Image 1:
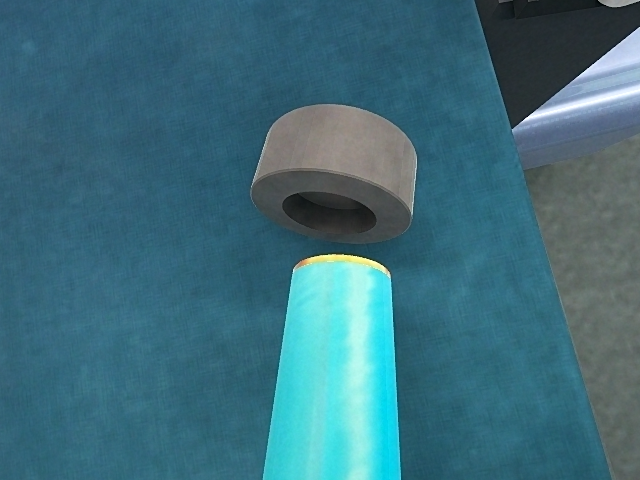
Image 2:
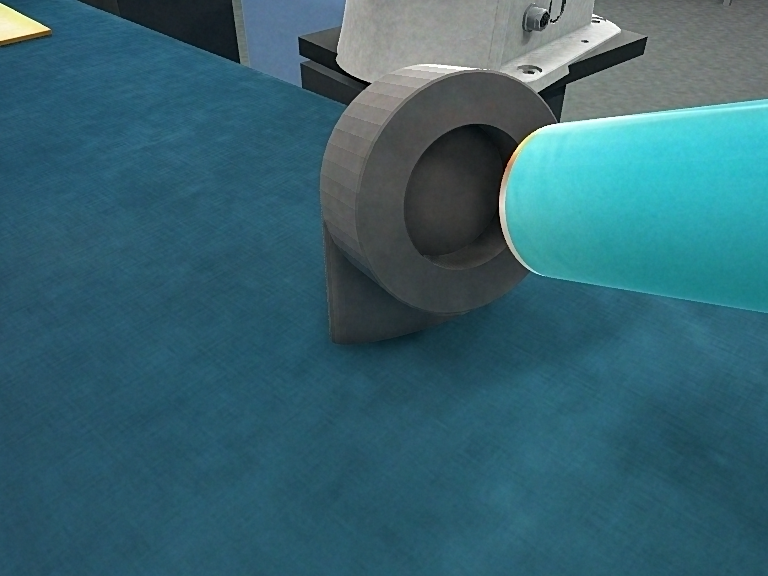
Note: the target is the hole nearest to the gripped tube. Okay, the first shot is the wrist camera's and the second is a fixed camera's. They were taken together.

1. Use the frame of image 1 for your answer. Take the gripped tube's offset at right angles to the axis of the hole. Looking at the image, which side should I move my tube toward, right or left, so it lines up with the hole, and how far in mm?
Left, 10.4 mm

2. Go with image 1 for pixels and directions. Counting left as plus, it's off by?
-10.4 mm

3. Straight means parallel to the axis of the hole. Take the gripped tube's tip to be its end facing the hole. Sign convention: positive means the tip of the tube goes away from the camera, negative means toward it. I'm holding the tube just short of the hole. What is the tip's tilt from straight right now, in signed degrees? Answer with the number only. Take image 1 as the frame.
11

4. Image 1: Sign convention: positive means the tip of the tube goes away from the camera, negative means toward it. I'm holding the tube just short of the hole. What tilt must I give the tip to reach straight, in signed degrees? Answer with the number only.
-11

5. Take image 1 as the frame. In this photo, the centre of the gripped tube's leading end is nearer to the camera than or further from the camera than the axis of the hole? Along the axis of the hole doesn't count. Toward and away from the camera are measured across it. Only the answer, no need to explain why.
Nearer

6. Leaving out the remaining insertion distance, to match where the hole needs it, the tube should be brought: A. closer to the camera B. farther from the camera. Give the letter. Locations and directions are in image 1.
B

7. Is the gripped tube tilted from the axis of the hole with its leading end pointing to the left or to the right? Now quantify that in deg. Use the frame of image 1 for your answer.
Left, 6°

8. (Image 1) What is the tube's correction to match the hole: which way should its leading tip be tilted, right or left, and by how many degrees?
Right, 6 degrees
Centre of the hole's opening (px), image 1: (328, 216)
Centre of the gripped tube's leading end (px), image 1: (340, 275)
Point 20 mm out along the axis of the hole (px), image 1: (320, 255)
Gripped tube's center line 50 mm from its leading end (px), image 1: (334, 411)
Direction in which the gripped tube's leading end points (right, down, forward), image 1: [0.08, -0.86, 0.49]
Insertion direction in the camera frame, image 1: [0.19, -0.93, 0.32]
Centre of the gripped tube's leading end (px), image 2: (557, 201)
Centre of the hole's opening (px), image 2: (469, 199)
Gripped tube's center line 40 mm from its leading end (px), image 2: (685, 204)
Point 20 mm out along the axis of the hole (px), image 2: (507, 215)
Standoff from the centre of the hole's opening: 28.5 mm
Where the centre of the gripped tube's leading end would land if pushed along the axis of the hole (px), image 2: (498, 181)
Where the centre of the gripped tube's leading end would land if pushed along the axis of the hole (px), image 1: (350, 216)

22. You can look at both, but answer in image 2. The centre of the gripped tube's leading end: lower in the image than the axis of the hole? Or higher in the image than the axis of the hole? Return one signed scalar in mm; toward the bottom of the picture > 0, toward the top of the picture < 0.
-8.3
